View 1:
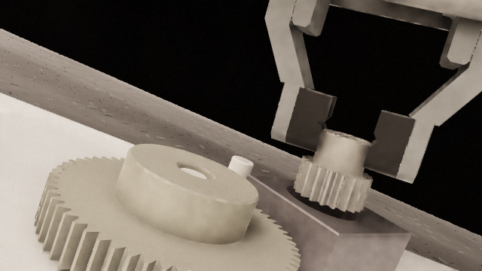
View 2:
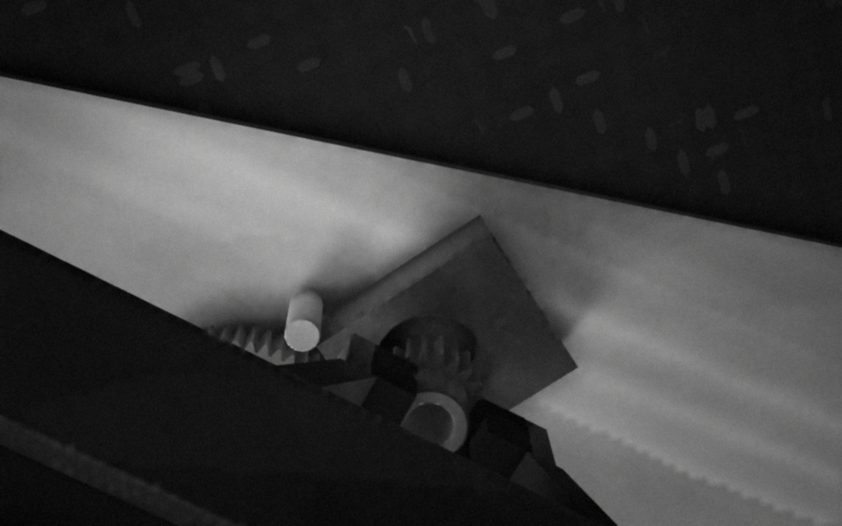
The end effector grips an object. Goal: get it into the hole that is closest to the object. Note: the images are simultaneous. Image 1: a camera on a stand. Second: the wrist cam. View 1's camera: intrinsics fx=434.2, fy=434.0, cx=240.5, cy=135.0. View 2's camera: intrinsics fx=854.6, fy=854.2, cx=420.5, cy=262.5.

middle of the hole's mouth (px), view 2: [429, 365]
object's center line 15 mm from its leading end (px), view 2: [429, 413]
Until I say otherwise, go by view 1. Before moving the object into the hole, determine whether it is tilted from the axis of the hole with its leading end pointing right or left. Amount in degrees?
5° right
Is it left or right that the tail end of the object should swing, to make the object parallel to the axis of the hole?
right
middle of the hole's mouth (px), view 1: [321, 202]
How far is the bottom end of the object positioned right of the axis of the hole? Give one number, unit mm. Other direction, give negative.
1
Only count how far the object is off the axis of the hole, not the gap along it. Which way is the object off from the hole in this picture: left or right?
right
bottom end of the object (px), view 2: [429, 383]
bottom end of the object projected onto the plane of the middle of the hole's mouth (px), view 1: [324, 205]
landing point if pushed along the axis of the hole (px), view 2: [428, 377]
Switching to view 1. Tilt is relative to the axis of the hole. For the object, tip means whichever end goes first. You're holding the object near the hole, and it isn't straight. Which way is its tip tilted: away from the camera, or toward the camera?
away
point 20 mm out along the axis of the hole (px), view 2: [438, 406]
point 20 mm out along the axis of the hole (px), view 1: [345, 145]
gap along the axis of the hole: 3 mm
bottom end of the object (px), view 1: [327, 197]
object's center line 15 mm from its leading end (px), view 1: [341, 153]
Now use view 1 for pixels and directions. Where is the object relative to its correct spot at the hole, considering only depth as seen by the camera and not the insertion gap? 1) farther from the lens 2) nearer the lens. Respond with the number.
2
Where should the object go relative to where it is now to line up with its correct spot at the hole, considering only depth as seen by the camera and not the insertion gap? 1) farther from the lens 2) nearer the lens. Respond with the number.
1
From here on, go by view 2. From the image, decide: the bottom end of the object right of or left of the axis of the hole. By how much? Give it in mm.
1 mm left
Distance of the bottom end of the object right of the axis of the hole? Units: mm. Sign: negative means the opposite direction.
-1
